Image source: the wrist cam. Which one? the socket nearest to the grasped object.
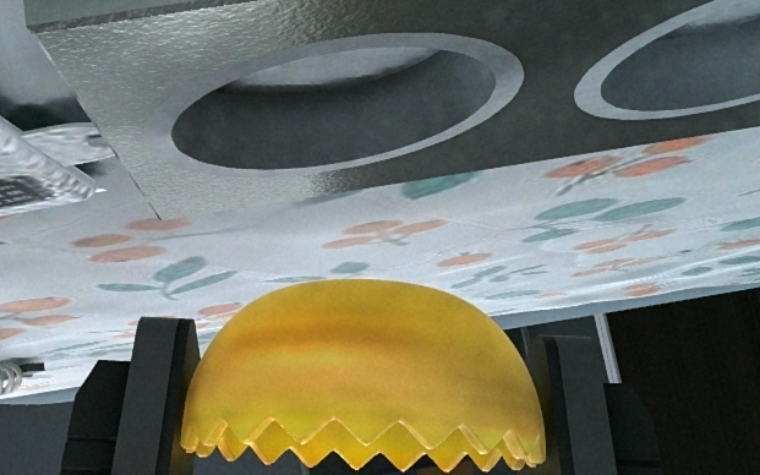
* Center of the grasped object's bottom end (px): [364, 297]
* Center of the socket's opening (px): [334, 117]
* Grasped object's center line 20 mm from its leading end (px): [360, 447]
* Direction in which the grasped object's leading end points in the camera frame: [0.04, -0.95, 0.30]
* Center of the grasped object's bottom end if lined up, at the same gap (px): [366, 299]
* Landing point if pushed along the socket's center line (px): [332, 113]
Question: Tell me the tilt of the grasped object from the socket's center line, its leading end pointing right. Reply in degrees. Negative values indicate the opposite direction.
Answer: +11.3
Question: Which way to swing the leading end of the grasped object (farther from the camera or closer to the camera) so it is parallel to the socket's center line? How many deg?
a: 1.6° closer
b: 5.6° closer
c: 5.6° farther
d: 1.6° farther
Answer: b
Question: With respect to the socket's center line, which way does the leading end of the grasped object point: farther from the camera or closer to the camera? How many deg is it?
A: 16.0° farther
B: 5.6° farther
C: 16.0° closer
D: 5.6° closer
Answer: B
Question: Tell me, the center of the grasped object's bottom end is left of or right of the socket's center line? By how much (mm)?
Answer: Left, 0.1 mm
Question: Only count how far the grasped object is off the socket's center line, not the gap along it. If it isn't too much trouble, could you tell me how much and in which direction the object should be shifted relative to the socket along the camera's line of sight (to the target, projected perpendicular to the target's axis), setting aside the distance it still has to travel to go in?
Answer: 2.1 mm away from the camera
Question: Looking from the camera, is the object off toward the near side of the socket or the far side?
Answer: Near side
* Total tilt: 12.6°
